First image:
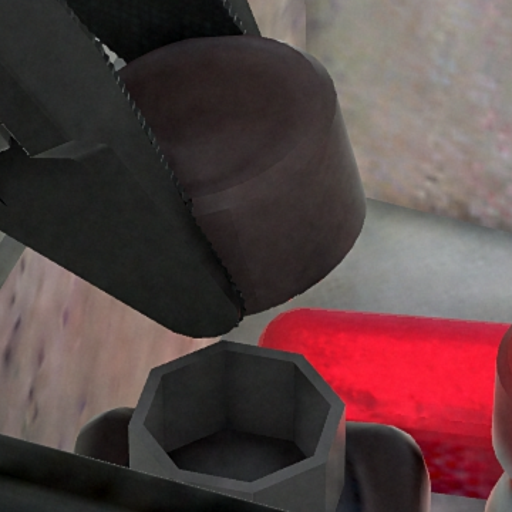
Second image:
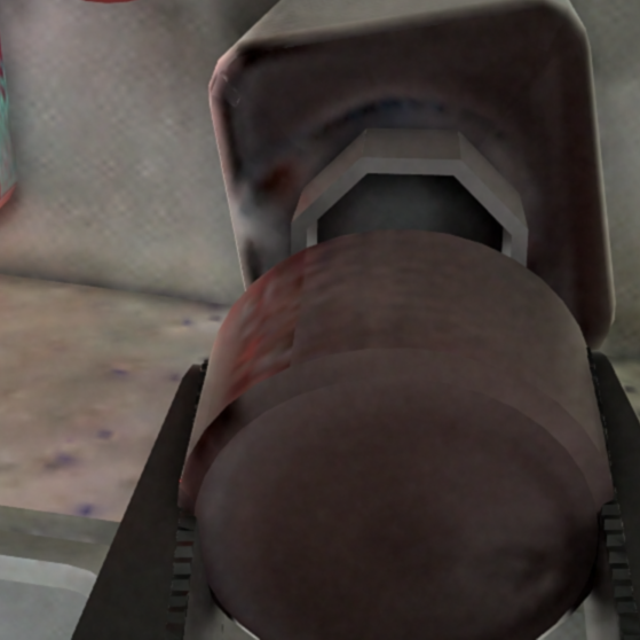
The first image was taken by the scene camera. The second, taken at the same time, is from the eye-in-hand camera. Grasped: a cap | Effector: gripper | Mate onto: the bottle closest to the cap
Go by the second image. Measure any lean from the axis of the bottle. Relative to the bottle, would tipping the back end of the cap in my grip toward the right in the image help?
No

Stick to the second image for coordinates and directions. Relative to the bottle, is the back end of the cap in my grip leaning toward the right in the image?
Yes

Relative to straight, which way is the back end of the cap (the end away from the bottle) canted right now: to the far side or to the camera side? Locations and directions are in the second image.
Far side

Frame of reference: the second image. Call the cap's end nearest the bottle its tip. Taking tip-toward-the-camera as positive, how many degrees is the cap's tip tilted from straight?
13 degrees

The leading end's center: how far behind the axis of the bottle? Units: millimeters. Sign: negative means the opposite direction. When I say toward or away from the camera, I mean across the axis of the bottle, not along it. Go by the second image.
+0.4

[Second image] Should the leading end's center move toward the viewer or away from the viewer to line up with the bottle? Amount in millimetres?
0.4 mm toward
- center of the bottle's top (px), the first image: (237, 414)
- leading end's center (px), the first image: (233, 232)
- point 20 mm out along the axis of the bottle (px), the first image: (236, 272)
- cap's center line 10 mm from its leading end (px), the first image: (208, 157)
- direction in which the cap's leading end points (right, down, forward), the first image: [0.25, 0.76, 0.60]
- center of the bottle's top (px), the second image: (407, 272)
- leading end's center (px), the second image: (398, 390)
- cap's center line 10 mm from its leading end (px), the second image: (398, 484)
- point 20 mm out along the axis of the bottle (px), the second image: (402, 358)
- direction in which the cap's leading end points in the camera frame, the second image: [0.05, -0.53, 0.84]
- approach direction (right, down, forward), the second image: [0.08, -0.32, 0.94]
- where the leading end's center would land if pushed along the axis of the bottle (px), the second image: (405, 276)
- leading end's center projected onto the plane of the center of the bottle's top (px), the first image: (234, 413)

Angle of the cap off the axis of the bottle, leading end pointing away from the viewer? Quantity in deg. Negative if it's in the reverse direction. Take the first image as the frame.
-2
